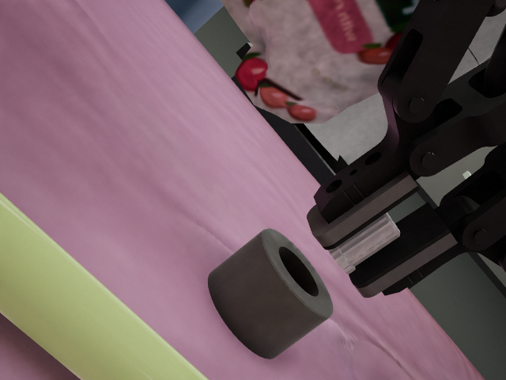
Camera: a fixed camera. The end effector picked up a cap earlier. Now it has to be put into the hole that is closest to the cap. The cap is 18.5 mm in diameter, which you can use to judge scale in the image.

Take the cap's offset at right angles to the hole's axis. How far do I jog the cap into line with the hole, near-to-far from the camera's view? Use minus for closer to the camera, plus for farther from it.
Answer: -3.4 mm

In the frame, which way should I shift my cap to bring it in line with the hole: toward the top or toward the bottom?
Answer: top

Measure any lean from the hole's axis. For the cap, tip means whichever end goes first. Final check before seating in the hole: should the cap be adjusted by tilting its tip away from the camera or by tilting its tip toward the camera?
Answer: It should be adjusted by tilting its tip 6° away from the camera.

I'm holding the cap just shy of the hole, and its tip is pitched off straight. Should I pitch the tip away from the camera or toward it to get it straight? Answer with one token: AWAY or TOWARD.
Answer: AWAY

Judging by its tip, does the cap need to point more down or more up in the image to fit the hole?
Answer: down

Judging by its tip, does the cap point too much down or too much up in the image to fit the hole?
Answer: up

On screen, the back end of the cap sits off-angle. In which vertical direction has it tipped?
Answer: Down
